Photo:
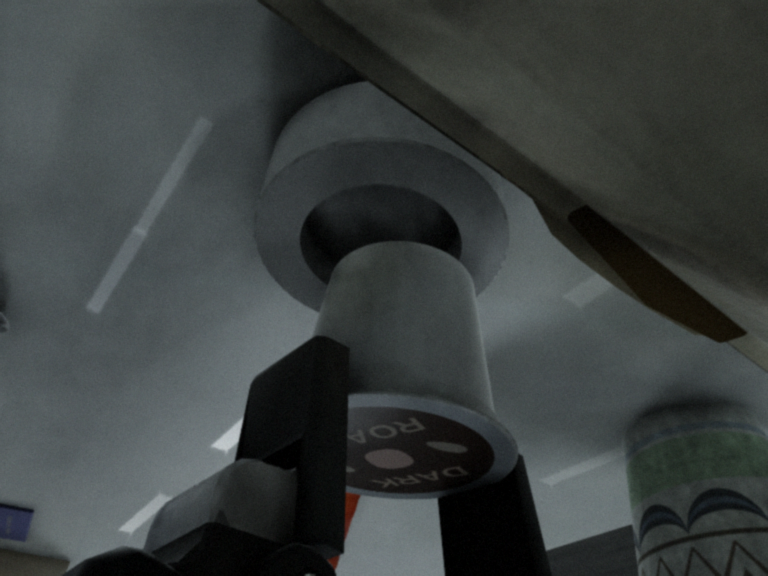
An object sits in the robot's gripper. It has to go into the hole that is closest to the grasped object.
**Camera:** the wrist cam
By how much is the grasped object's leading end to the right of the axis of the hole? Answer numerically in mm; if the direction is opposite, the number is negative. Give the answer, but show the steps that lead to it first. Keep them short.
Leading end at [401, 290], hole at [380, 249]
Gap along the axis ≈ 4.0 mm
Pushed straight in, it lands at [401, 279]
Its miss has a component of 22.4 px right
Scale that way ≈ 3.93 px/mm
Offset = 22.4 / 3.93 = 5.7 mm
Answer: +5.7
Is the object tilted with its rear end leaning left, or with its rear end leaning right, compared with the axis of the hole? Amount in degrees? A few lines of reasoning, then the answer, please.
Leading end at [401, 290]
30 mm back along its center line: [394, 394]
If it were straight, that would be at [399, 391]
The difference has a component of 4.7 px left
At about 4.52 px/mm, that's 4.7 / 4.52 = 1.0 mm
Its rear end leans asin(1.0 / 30) = 2° that way, so its leading end points right
Answer: Left, 2°
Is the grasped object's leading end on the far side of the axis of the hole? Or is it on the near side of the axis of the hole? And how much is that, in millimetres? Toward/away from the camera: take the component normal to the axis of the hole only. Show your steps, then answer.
Leading end at [401, 290], hole at [380, 249]
Gap along the axis ≈ 4.0 mm
Pushed straight in, it lands at [401, 279]
Its miss has a component of 29.4 px to the far side
Scale that way ≈ 2.77 px/mm
Offset = 29.4 / 2.77 = 10.6 mm
Answer: Far side, 10.6 mm
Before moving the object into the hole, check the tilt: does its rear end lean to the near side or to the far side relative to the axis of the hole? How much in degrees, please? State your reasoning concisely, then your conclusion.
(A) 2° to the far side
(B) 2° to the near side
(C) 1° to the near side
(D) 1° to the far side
If it were straight, the object would be seen about 48° from end-on
It's seen about 50° from end-on
Its rear end leans 50 - 48 = 2° to the far side, so its leading end points to the near side
Answer: A
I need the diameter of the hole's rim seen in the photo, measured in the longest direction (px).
162 px
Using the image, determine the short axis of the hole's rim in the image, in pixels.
116 px
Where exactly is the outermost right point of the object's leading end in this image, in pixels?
[474, 295]
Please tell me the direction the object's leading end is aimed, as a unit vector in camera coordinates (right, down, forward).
[0.07, -0.76, 0.64]
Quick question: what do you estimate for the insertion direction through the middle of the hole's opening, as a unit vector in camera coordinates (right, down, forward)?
[0.04, -0.74, 0.67]
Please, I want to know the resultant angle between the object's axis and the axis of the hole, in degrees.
3°
